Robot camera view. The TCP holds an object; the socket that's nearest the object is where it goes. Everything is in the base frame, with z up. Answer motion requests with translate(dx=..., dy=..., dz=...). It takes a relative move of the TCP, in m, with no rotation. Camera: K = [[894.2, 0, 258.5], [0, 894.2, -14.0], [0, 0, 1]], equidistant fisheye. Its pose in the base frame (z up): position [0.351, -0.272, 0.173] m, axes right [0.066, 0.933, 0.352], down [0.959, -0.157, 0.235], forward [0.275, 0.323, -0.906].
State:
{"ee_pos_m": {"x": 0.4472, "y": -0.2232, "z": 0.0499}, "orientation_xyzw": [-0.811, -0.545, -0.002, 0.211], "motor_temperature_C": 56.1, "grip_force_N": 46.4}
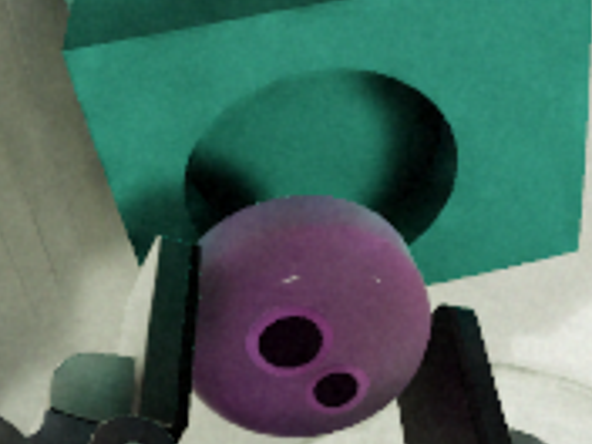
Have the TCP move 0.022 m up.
translate(dx=0.0000, dy=0.0000, dz=0.0220)

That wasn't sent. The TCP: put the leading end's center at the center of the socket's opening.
translate(dx=-0.0185, dy=0.0096, dz=-0.0073)

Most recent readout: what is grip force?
46.4 N
